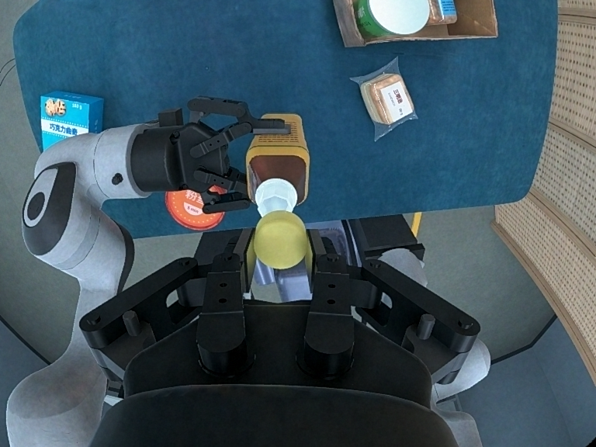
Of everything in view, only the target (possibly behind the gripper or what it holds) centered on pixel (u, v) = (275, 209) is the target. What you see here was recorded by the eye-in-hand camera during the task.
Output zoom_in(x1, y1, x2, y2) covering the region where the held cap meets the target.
zoom_in(240, 160, 370, 290)
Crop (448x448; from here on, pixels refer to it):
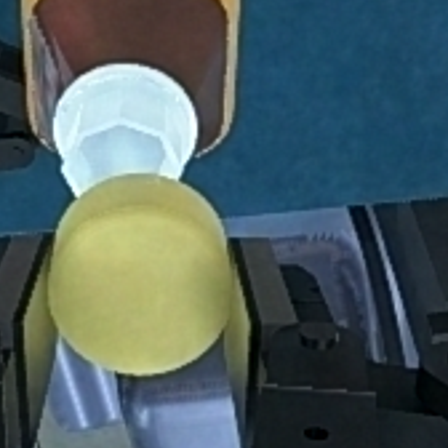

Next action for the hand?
Tilt the held cap's back end 14° away from the viewer, pivoting on its leading end. Move the held cap 4 mm to the left and 5 mm away from the viewer. Then push it straight on.

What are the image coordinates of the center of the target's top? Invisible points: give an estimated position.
(122, 170)

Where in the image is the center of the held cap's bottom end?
(140, 254)

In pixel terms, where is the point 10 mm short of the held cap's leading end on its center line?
(140, 278)

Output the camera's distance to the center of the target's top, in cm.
19.8 cm

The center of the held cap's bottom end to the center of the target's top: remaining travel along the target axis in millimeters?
36 mm

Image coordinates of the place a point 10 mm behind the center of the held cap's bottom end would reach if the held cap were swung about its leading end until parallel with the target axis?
(139, 290)

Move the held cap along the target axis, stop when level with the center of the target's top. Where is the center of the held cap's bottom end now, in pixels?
(144, 151)
